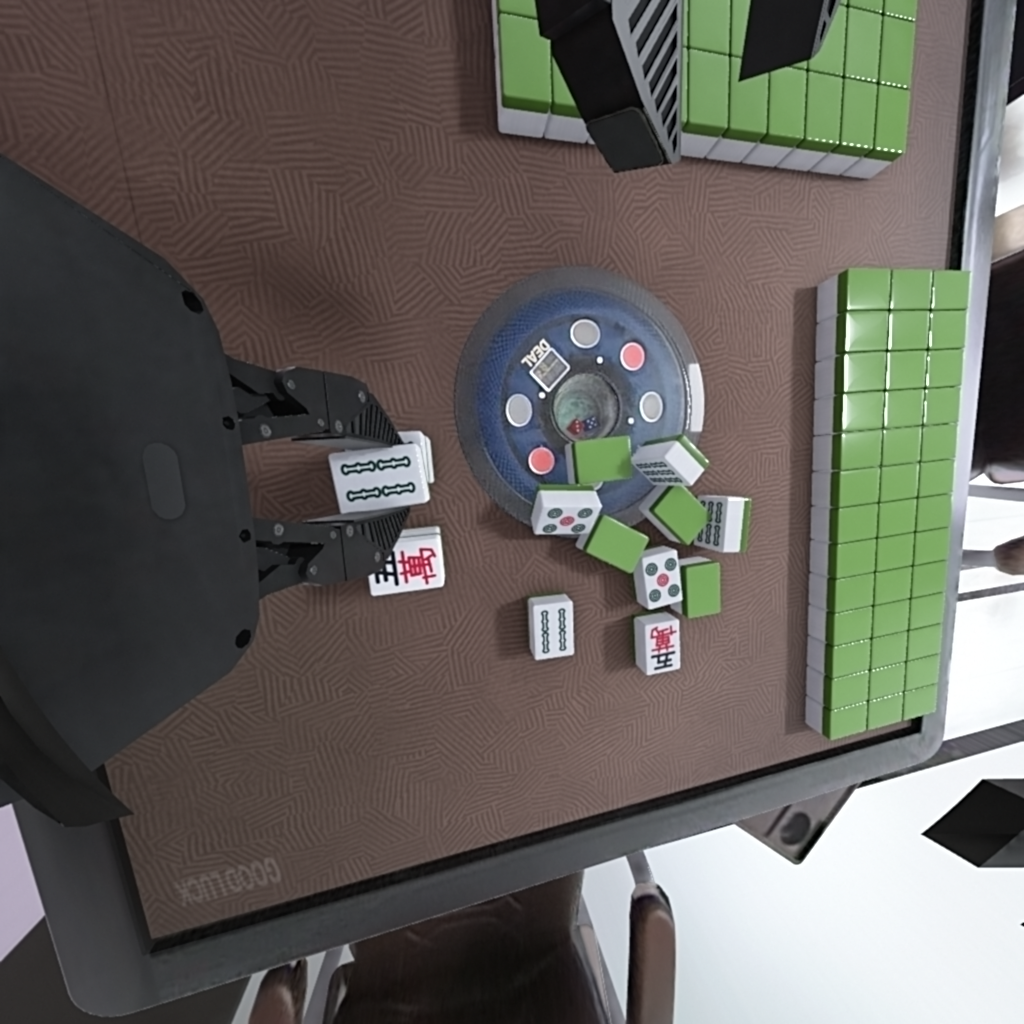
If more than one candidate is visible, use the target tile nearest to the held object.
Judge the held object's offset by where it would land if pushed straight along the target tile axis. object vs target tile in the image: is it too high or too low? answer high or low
low

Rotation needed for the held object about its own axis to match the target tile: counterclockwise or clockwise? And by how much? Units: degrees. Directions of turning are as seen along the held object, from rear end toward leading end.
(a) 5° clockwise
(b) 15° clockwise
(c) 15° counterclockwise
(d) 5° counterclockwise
a

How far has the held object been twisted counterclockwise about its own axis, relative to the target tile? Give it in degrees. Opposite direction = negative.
5

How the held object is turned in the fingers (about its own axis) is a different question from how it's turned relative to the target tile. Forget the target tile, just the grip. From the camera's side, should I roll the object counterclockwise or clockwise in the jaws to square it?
clockwise

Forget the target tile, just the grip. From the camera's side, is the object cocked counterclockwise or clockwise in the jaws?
counterclockwise

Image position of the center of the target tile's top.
(385,459)

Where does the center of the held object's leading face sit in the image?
(388,478)

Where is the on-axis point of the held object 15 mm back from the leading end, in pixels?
(382,478)

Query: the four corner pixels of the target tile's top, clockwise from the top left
(342,433), (421,430), (426,484), (348,488)

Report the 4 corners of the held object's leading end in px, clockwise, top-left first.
(342,456), (421,446), (431,499), (354,511)

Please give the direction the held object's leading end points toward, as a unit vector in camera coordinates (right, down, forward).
[-0.17, -0.10, 0.98]

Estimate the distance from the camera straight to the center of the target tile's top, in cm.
22.4 cm

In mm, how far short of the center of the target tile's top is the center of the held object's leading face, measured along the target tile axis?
Hard to tell when looking along the axis: about 0 to 6 mm. A side view would help.

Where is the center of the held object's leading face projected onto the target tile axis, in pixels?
(384,459)

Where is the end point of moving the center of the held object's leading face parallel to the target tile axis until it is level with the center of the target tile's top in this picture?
(389,478)
